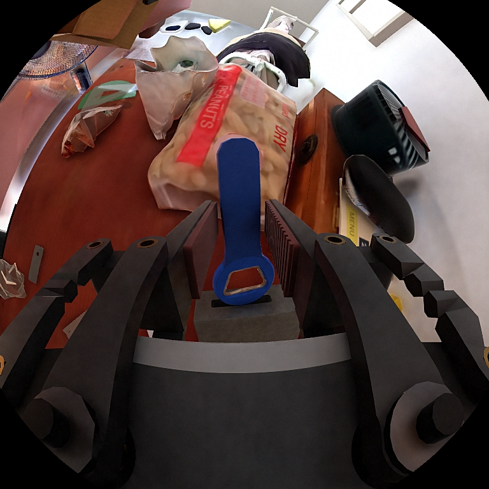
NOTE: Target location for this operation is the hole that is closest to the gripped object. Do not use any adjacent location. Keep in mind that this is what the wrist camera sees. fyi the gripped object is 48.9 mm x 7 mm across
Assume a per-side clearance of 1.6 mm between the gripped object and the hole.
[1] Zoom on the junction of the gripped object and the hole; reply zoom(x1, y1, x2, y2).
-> zoom(100, 60, 380, 340)
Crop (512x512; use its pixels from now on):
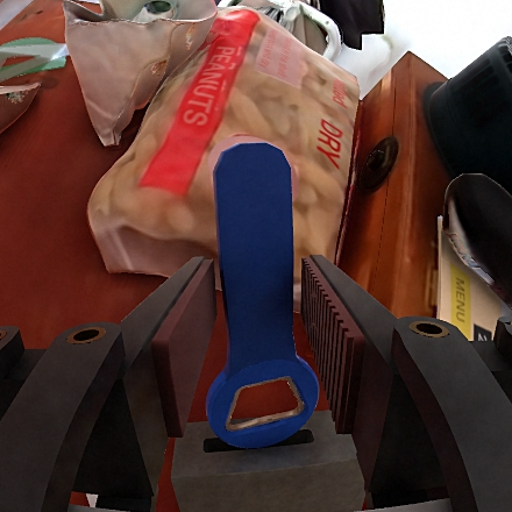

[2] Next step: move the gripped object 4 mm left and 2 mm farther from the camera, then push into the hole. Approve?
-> Not yet. Swing the gripped object's back end 5.8 deg farther from the camera, pivoting on its leading end. Roll it 11.0 deg clockwise, as seen from its back end. Then make that move, and guide it straight in.

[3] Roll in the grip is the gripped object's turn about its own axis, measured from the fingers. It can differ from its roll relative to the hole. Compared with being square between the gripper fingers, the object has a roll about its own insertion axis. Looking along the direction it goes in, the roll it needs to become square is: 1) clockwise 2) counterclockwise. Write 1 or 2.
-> 1
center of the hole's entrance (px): (258, 441)
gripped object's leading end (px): (266, 442)
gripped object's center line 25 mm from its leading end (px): (264, 401)
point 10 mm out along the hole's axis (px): (257, 424)
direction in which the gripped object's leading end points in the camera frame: [0.04, 0.86, 0.50]

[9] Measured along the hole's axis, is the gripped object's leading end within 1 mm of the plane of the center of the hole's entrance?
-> yes
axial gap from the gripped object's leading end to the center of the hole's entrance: 1 mm
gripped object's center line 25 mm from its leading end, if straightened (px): (264, 398)
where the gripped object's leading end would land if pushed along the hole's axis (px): (266, 443)
